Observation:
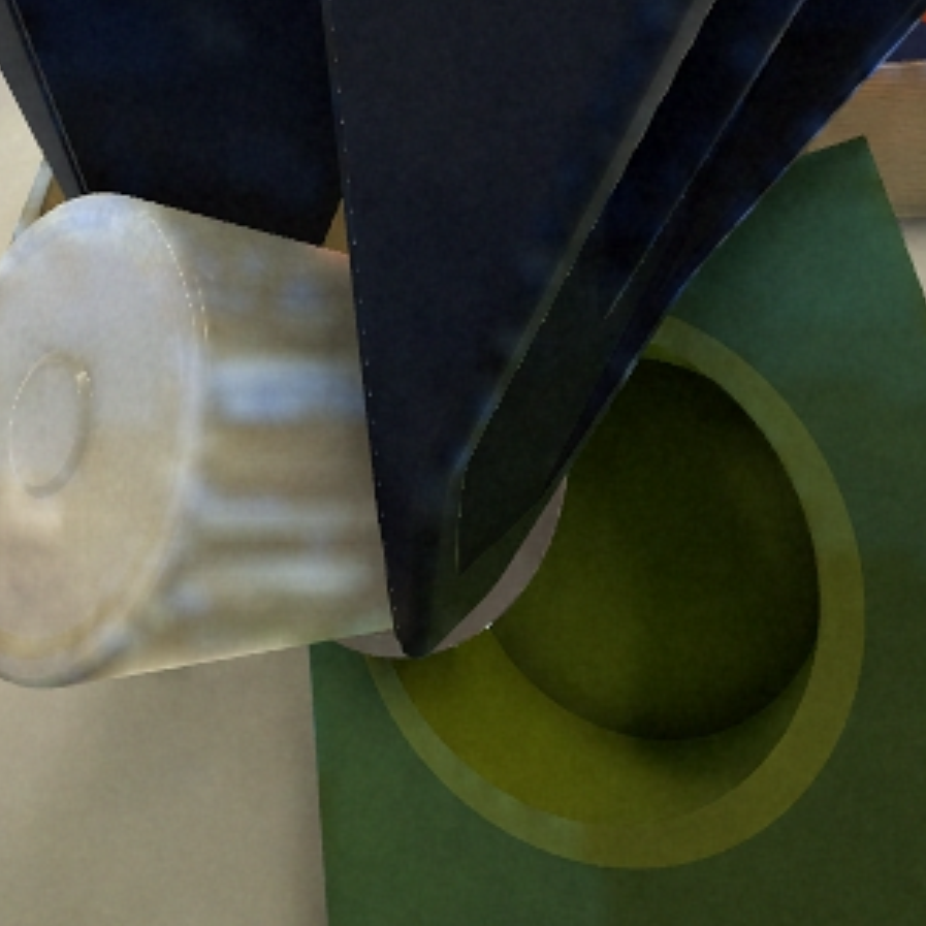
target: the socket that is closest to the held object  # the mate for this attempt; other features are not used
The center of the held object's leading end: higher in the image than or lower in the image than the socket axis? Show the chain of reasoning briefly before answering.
Leading end at [381, 440], socket at [554, 552]
Gap along the axis ≈ 2.6 mm
Pushed straight in, it lands at [393, 441]
Its miss has a component of 117.4 px toward the top of the picture
Scale that way ≈ 8.5 px/mm
Offset = 117.4 / 8.5 = 13.8 mm
Answer: Higher

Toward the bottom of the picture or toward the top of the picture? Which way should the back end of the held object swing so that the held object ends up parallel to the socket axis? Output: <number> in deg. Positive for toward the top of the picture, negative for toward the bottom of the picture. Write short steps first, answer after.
Leading end at [381, 440]
30 mm back along its center line: [195, 429]
If it were straight, that would be at [199, 426]
The difference has a component of 2.3 px toward the bottom of the picture
At about 10.85 px/mm, that's 2.3 / 10.85 = 0.2 mm
Its back end leans asin(0.2 / 30) = 0° that way
Answer: 0

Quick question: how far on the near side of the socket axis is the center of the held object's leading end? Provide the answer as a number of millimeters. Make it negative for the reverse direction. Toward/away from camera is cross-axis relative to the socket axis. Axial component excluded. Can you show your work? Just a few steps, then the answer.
Leading end at [381, 440], socket at [554, 552]
Gap along the axis ≈ 2.6 mm
Pushed straight in, it lands at [393, 441]
Its miss has a component of 153.3 px to the far side
Scale that way ≈ 7.28 px/mm
Offset = 153.3 / 7.28 = 21.1 mm
Answer: -21.1

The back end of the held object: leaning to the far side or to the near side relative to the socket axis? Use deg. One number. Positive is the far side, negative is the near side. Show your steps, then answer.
If it were straight, the held object would be seen about 34° from end-on
It's seen about 36° from end-on
Its back end leans 36 - 34 = 2° to the far side, so its leading end points to the near side
Answer: 2
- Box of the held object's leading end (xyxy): [242, 249, 567, 655]
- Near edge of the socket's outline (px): [818, 554]
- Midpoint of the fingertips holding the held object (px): [309, 492]
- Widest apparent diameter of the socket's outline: 513 px
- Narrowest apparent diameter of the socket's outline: 437 px
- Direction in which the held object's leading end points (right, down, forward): [0.54, 0.19, 0.82]
